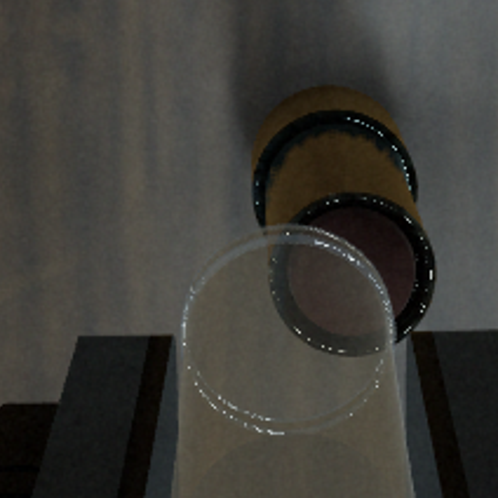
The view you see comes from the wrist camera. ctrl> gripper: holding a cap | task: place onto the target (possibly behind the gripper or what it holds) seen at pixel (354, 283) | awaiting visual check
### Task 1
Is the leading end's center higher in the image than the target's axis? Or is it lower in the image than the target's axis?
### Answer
Lower
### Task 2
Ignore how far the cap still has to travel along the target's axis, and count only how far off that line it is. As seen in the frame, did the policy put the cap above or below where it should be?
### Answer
Below
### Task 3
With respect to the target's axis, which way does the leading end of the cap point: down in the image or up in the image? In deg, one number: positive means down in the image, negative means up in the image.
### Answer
-7
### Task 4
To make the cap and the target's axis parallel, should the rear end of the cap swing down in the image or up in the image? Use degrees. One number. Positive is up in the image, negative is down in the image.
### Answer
+7
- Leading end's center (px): [287, 323]
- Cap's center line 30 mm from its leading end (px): [291, 478]
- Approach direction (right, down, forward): [-0.05, -0.08, 1.00]
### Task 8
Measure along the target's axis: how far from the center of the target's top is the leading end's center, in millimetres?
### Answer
Unclear when looking along the axis: roughly 0 to 7 mm. A look from the side would settle it.
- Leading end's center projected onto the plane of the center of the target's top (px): [286, 310]
